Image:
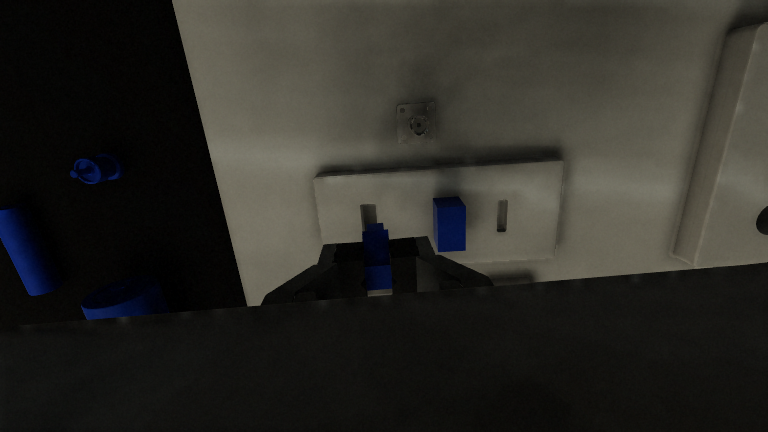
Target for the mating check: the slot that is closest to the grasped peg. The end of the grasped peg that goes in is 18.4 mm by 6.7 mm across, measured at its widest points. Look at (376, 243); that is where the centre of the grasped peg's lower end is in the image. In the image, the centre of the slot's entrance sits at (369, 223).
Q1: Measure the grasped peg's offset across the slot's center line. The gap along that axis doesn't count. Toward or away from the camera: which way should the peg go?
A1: Away from the camera
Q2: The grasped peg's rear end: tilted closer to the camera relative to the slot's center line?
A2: No
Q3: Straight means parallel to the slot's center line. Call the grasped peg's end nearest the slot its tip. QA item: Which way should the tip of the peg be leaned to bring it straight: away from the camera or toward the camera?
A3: The tip should be leaned 3.6° away from the camera.
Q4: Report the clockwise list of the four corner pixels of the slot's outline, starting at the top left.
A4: (359, 204), (375, 203), (378, 240), (363, 241)
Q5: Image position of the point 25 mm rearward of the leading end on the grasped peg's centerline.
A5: (378, 277)
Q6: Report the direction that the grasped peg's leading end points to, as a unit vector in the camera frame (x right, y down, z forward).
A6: [-0.04, -0.39, 0.92]
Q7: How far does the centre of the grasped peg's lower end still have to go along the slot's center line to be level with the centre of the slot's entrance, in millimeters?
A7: 25.3 mm
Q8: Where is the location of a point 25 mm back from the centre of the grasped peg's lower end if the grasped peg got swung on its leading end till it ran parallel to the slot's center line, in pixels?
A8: (374, 273)
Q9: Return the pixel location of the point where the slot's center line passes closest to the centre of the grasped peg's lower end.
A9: (365, 244)
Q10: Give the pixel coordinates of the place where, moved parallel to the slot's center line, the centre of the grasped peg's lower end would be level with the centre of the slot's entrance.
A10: (378, 222)
